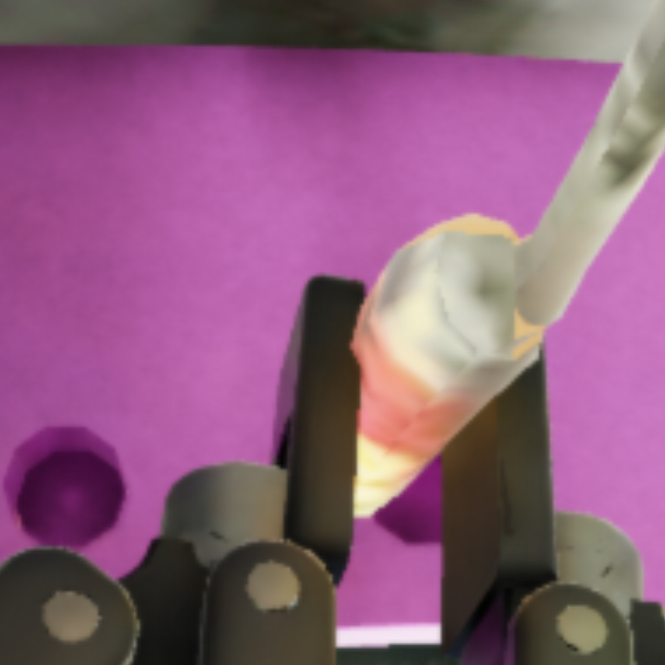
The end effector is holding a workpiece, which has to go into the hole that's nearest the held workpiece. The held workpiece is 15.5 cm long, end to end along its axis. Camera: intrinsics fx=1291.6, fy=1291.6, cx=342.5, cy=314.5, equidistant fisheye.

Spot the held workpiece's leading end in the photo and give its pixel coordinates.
[348, 459]

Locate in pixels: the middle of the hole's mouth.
[423, 484]

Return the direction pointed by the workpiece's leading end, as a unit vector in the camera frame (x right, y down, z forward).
[-0.16, 0.37, 0.91]

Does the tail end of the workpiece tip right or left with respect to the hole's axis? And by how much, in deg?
2 deg right

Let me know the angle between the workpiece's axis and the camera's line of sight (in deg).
18

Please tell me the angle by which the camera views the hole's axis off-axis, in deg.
16

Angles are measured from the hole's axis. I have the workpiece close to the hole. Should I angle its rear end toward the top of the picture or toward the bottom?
Bottom

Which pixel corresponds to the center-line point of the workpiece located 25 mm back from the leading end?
[380, 409]

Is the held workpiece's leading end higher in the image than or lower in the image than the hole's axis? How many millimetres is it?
0.8 mm higher

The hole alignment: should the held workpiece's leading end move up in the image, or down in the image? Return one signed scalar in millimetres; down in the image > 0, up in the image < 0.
0.8

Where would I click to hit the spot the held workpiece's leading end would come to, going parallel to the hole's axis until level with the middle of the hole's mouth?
[337, 477]

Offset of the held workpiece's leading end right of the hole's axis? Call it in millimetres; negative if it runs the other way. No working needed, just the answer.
-13.9

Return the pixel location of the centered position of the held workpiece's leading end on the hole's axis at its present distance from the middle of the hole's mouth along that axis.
[439, 466]
